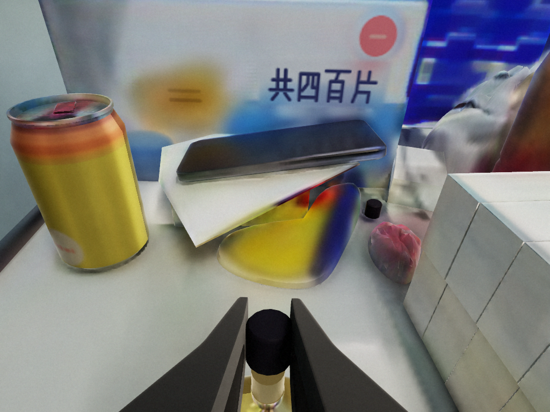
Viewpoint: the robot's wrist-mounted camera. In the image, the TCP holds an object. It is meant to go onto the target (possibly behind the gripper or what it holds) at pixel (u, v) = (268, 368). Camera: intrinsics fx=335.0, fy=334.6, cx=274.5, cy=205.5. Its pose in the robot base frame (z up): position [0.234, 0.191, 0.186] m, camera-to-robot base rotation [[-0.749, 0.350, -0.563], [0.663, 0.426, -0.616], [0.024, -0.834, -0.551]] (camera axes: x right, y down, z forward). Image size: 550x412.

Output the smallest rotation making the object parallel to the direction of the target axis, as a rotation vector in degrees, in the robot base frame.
[-7, 7, 0]
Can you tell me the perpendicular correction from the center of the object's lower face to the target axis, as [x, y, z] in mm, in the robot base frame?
[0.1, -0.2, 0.0]
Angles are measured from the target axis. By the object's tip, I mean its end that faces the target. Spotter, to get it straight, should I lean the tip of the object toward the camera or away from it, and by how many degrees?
Away from the camera, 9.7°
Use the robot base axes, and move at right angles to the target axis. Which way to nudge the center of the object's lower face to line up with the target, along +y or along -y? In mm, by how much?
0.2 mm -y
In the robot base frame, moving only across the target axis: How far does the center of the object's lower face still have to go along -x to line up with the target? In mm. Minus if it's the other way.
-0.1
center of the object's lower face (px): (268, 356)
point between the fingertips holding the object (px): (269, 311)
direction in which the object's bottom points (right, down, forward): [-0.03, 0.91, 0.40]
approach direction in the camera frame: [-0.02, 0.83, 0.55]
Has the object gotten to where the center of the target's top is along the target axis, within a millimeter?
no
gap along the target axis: 6.9 mm
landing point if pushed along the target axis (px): (268, 368)
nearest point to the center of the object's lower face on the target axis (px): (268, 356)
